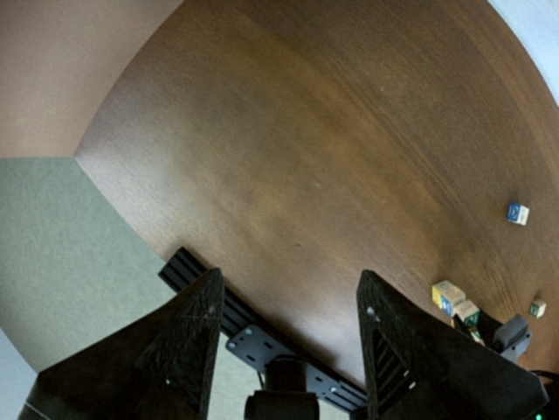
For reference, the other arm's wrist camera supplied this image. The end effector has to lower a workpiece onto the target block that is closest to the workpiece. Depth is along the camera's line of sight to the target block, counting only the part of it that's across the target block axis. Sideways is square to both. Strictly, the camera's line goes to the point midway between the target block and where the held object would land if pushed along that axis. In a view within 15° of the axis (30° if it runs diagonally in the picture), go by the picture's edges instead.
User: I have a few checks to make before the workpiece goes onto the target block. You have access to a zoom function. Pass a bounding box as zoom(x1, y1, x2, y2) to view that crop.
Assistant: zoom(400, 260, 500, 360)
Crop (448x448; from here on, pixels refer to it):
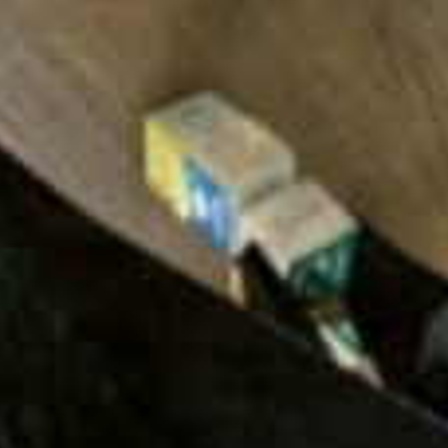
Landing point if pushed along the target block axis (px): (264, 219)
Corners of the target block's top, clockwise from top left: (223, 193), (295, 150), (300, 218), (230, 260)
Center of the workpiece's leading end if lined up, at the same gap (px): (270, 213)
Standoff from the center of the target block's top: 4.6 mm
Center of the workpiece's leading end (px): (271, 226)
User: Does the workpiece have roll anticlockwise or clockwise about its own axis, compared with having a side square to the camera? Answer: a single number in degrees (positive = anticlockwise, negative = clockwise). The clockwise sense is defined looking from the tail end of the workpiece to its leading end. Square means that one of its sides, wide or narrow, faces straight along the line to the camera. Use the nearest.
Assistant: -34
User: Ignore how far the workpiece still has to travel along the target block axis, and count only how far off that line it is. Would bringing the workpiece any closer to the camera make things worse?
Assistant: No
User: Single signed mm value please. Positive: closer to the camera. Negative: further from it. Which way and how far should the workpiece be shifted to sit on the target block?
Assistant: 5.0
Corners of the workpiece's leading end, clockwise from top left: (239, 210), (310, 174), (300, 240), (231, 275)
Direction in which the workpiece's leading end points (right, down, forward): [-0.01, -0.27, 0.96]
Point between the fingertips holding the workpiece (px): (282, 224)
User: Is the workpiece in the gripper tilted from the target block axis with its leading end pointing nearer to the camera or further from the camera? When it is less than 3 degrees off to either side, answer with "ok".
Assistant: Nearer
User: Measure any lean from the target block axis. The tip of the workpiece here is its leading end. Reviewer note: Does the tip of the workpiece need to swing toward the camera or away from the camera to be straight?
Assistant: The tip needs to swing 6° away from the camera.
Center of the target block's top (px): (263, 206)
